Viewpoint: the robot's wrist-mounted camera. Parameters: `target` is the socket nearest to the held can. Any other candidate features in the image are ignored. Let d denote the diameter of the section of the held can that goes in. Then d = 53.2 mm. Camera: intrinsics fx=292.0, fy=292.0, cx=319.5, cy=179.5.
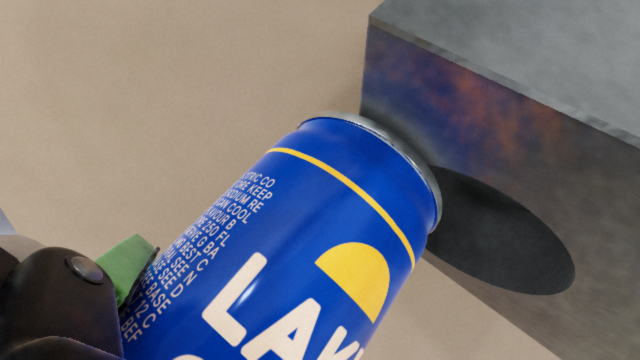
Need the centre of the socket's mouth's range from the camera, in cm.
9.7 cm
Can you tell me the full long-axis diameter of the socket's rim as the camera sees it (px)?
219 px
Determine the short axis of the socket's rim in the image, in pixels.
89 px
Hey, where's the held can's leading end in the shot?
(365, 174)
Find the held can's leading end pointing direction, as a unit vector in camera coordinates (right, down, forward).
[0.60, -0.70, 0.38]
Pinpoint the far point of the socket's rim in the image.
(426, 249)
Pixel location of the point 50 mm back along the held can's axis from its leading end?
(258, 308)
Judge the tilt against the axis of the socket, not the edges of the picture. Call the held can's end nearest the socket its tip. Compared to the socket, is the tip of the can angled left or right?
Left.
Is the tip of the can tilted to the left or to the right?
The tip is tilted to the left.
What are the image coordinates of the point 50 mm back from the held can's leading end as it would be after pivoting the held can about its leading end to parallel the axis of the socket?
(254, 303)
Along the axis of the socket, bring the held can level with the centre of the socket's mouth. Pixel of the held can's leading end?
(369, 169)
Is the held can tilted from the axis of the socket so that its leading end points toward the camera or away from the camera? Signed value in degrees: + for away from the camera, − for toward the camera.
3.9
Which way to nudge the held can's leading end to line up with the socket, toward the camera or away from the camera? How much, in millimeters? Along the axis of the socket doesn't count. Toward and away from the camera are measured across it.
Away, 0.6 mm
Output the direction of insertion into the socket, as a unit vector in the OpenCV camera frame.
[0.64, -0.70, 0.31]
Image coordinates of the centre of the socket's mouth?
(456, 231)
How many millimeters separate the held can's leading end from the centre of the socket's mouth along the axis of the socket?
2.3 mm
